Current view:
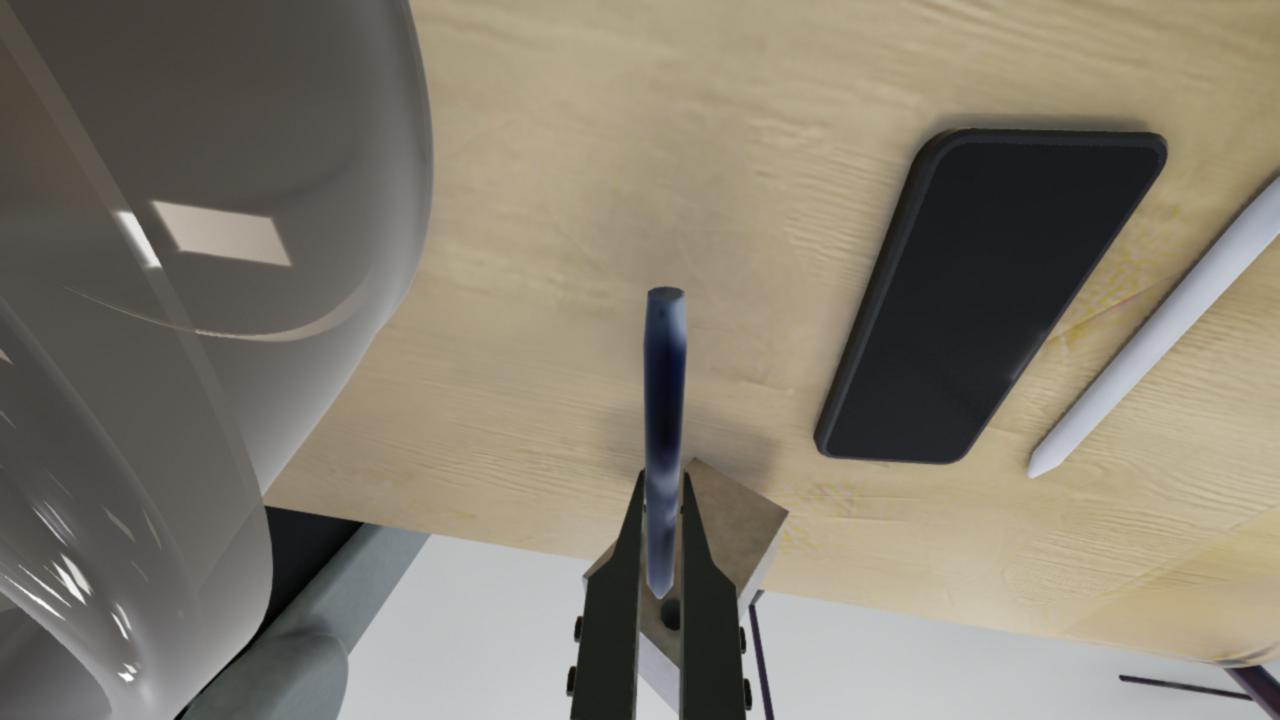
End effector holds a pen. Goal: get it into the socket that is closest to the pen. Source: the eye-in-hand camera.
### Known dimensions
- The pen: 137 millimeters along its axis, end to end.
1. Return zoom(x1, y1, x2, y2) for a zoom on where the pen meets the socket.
zoom(610, 520, 730, 640)
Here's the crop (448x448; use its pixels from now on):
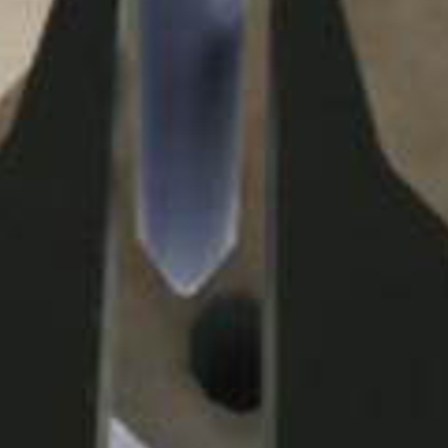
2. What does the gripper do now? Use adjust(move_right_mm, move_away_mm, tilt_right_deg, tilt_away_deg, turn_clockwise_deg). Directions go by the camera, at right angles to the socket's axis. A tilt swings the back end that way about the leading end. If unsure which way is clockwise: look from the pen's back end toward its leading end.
adjust(6.8, -1.8, 0, -1, 0)
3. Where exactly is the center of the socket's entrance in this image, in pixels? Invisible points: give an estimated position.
[240, 352]
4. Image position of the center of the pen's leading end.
[185, 279]
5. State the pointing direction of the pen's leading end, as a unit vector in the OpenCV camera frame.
[0.02, 0.84, 0.55]
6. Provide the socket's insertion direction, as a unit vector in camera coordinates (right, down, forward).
[0.02, 0.83, 0.55]
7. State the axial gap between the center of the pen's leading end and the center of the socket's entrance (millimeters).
11.8
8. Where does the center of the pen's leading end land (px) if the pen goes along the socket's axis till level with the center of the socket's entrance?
[184, 328]
